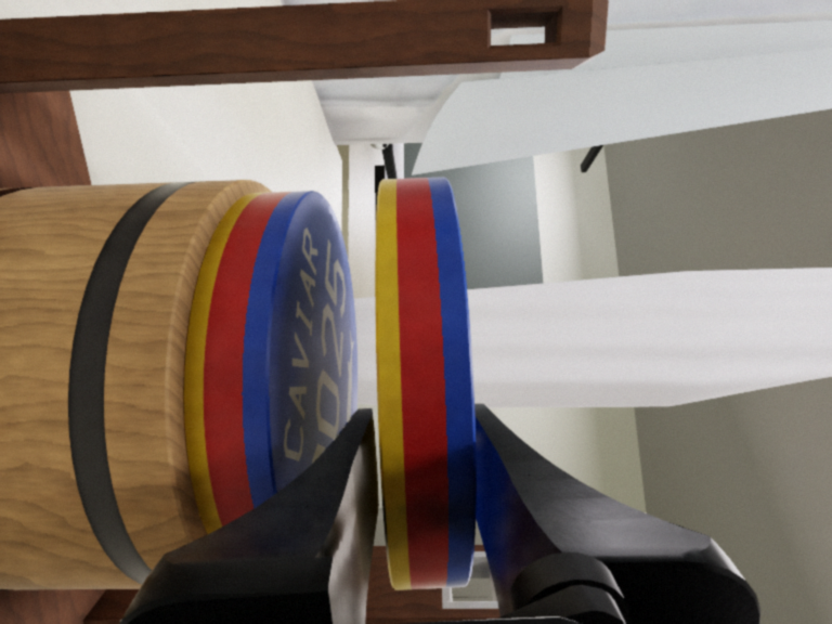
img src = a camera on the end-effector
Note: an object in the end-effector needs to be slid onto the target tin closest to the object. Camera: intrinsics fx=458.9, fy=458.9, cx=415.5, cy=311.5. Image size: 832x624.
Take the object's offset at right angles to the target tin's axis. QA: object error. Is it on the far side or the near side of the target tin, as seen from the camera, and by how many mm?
Near side, 9.5 mm
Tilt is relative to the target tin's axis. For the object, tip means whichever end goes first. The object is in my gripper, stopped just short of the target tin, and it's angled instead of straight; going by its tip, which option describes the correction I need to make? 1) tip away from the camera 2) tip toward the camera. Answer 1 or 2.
1
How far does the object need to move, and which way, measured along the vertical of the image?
1.1 mm toward the top
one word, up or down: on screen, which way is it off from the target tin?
down
